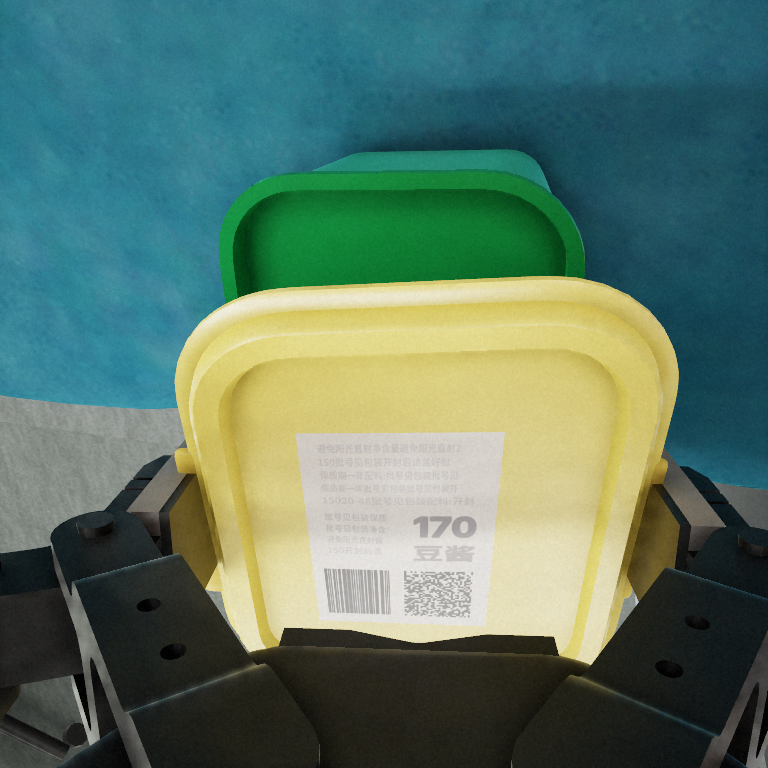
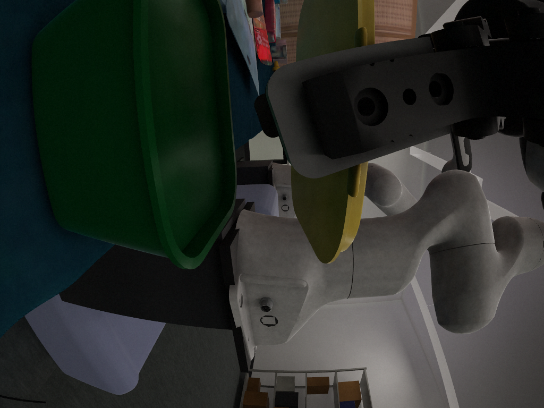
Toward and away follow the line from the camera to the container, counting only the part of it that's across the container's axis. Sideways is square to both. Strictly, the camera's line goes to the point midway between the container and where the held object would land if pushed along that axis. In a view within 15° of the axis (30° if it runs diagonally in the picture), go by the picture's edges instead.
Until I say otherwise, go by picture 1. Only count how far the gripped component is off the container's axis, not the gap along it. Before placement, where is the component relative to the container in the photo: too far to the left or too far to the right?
It's too far to the right.

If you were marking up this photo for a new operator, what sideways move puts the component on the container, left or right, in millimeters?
Left, 12 mm

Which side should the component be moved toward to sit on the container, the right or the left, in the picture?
left

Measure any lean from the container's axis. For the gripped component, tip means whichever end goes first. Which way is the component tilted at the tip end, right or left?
Left

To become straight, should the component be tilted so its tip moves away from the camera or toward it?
It should be tilted so its tip moves away from the camera.

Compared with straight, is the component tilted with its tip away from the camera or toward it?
It's tilted with its tip toward the camera.
